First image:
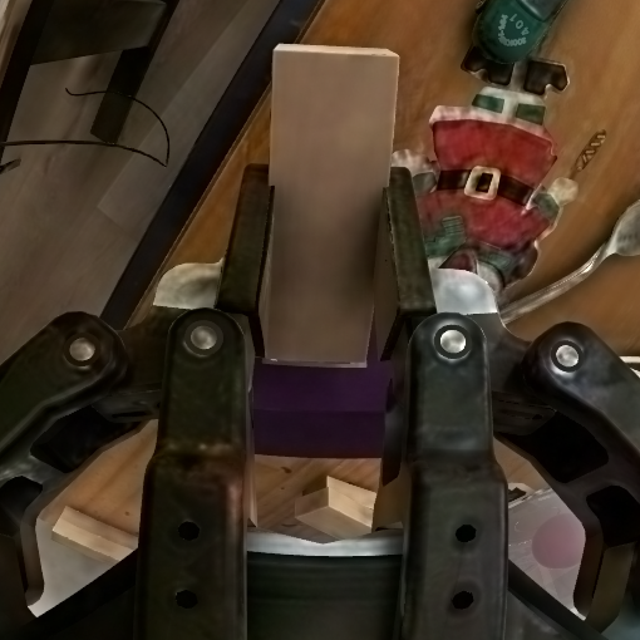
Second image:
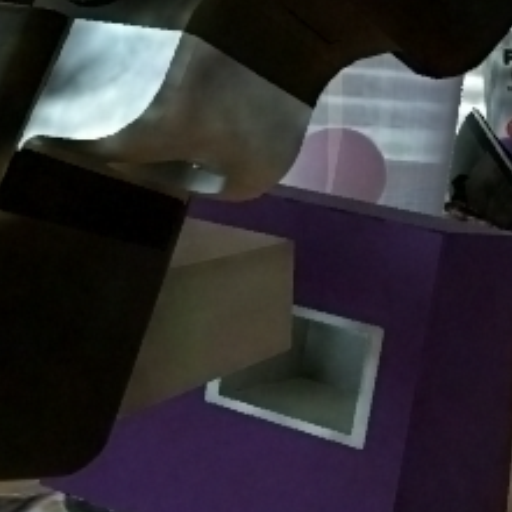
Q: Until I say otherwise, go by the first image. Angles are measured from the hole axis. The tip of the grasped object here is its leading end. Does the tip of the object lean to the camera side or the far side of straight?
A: It leans to the camera side, by 11°.
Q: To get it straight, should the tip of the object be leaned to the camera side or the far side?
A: Lean it 11° to the far side.
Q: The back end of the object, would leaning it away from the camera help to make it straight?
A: No
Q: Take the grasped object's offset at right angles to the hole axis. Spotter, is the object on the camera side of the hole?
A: Yes
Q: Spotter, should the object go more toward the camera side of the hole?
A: No
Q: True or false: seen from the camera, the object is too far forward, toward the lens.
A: True
